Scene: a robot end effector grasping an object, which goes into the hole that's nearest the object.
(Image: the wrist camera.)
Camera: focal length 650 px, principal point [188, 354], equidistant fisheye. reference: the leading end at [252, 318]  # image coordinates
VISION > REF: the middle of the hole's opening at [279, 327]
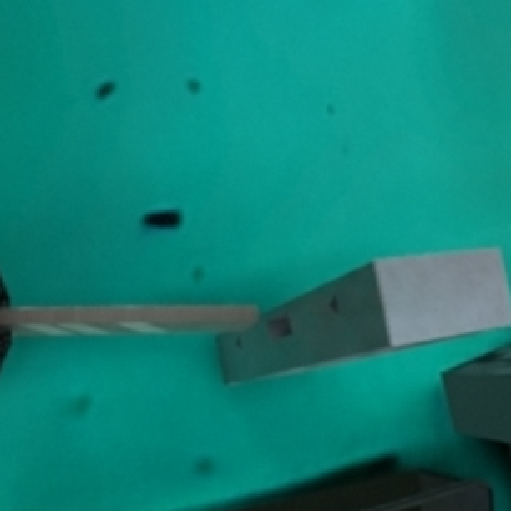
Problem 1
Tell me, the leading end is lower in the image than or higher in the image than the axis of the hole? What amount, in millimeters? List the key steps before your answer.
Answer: Leading end at [252, 318], hole at [279, 327]
Gap along the axis ≈ 5.3 mm
Pushed straight in, it lands at [267, 316]
Its miss has a component of 12.2 px up in the image
Scale that way ≈ 3.21 px/mm
Offset = 12.2 / 3.21 = 3.8 mm
Final answer: 3.8 mm higher
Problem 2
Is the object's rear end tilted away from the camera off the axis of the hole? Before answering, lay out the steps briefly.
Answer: If it were straight, the object would be seen about 68° from end-on
It's seen about 74° from end-on
Its rear end leans 74 - 68 = 6° away from the camera, so its leading end points towards the camera
Final answer: yes
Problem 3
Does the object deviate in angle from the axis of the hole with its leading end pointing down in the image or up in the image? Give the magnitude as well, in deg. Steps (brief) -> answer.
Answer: Leading end at [252, 318]
50 mm back along its center line: [91, 320]
If it were straight, that would be at [95, 341]
The difference has a component of 21.8 px up in the image
At about 3.36 px/mm, that's 21.8 / 3.36 = 6.5 mm
Its rear end leans asin(6.5 / 50) = 7° that way, so its leading end points down in the image
Final answer: 7° down
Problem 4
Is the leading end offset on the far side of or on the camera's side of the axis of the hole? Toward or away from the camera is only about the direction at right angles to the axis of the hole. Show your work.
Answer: Leading end at [252, 318], hole at [279, 327]
Gap along the axis ≈ 5.3 mm
Pushed straight in, it lands at [267, 316]
Its miss has a component of 9.3 px away from the camera
Scale that way ≈ 1.3 px/mm
Offset = 9.3 / 1.3 = 7.2 mm
Final answer: far side
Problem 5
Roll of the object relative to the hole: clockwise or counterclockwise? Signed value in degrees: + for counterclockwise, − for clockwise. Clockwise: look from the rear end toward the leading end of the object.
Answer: 4
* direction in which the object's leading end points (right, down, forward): [0.98, -0.02, 0.17]
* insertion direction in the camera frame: [0.95, -0.15, 0.28]
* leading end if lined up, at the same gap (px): [263, 329]
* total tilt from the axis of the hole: 10°
